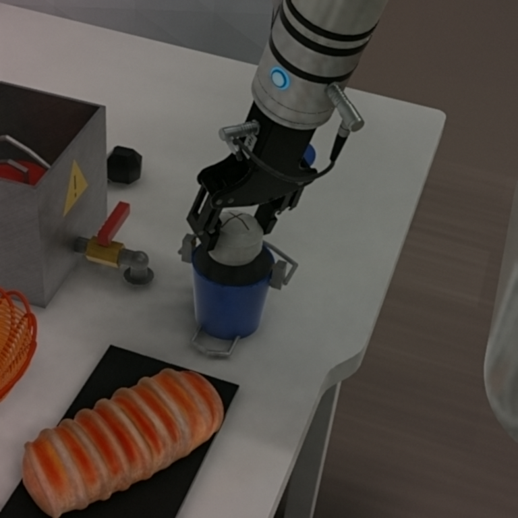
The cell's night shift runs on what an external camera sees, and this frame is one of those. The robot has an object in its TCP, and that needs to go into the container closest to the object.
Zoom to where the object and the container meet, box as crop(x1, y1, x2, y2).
crop(160, 180, 300, 320)
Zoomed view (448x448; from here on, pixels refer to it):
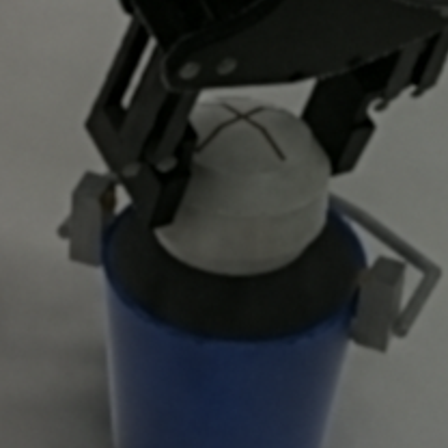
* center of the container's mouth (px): [235, 258]
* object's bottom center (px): [231, 233]
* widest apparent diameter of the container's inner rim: 253 px
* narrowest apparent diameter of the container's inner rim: 163 px
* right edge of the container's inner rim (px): [361, 269]
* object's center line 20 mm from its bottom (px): [237, 165]
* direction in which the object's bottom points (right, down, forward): [-0.10, 0.82, 0.57]
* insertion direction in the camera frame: [-0.09, 0.76, 0.64]
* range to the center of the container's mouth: 77.0 cm
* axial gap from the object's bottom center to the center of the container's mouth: 5.8 mm
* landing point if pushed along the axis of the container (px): [229, 251]
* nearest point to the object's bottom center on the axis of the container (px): [237, 239]
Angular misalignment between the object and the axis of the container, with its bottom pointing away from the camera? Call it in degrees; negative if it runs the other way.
-5
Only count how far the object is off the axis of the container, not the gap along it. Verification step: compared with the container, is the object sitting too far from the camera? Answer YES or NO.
YES
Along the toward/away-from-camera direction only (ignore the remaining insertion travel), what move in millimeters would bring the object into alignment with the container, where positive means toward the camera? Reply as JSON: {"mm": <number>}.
{"mm": 2.2}
